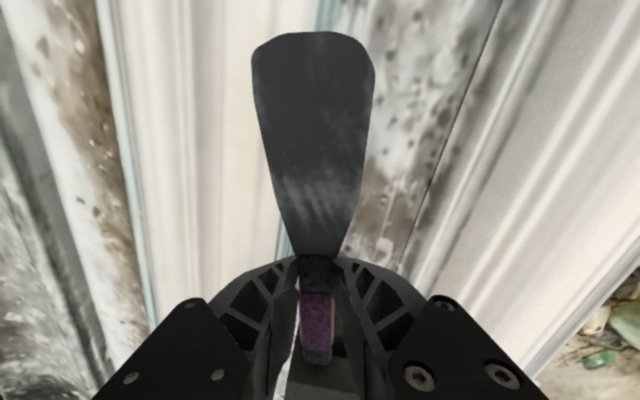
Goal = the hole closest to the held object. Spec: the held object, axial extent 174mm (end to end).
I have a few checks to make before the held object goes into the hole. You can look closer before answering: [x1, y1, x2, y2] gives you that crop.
[240, 270, 370, 400]
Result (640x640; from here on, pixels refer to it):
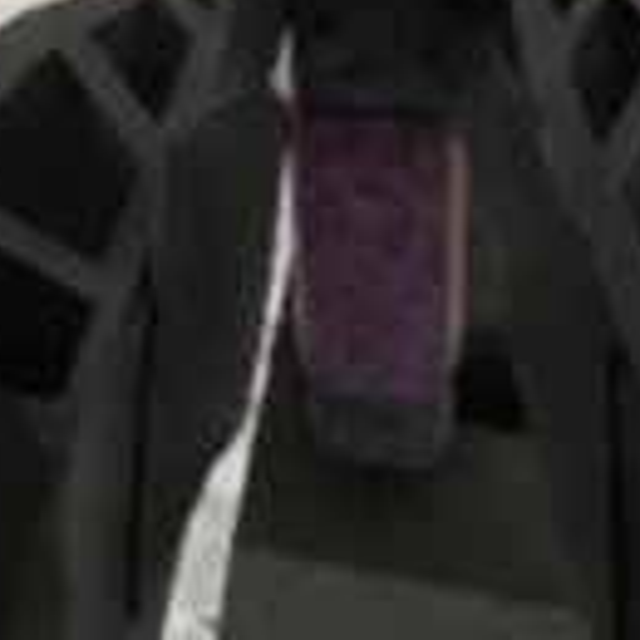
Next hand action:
Tilt the held object's back end 9° to the right and 3° away from the viewer, pivoting on its leading end. Shift the held object 14 mm to the right and 16 mm away from the viewer. Then guide it straight in.
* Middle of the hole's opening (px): [503, 378]
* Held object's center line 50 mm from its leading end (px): [377, 150]
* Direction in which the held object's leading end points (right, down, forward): [0.01, 0.92, 0.39]
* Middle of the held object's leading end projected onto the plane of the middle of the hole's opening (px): [378, 445]
